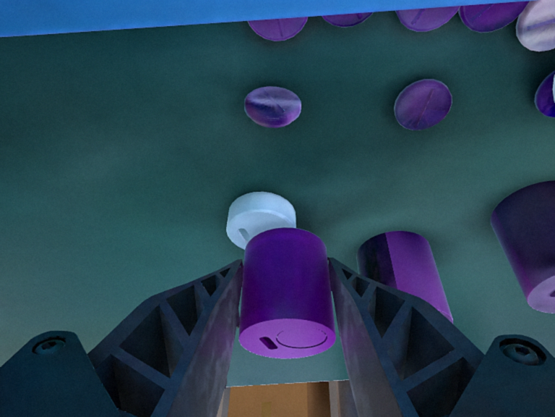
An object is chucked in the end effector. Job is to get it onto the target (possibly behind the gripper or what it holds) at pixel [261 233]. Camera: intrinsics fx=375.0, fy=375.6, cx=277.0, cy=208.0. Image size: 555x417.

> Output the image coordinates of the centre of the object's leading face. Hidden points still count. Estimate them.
(285,252)

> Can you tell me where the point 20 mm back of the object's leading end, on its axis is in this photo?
(286,307)

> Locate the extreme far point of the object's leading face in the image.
(283,274)

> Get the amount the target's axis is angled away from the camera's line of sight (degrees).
51

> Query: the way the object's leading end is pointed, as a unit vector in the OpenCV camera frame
[0.00, -0.74, 0.67]

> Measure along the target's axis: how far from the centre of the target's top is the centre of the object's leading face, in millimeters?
3.0 mm

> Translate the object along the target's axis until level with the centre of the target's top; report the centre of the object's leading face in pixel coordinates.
(285,245)

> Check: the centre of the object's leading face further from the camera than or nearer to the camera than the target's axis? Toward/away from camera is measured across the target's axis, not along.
Further

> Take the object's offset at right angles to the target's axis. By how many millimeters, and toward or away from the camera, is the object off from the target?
6.3 mm away from the camera.

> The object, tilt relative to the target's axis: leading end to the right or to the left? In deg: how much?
1° left

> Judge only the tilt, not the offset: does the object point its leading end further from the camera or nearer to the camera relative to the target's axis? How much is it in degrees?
0°

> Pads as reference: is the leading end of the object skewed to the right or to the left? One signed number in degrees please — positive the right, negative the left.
-1

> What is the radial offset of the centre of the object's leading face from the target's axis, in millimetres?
10.5
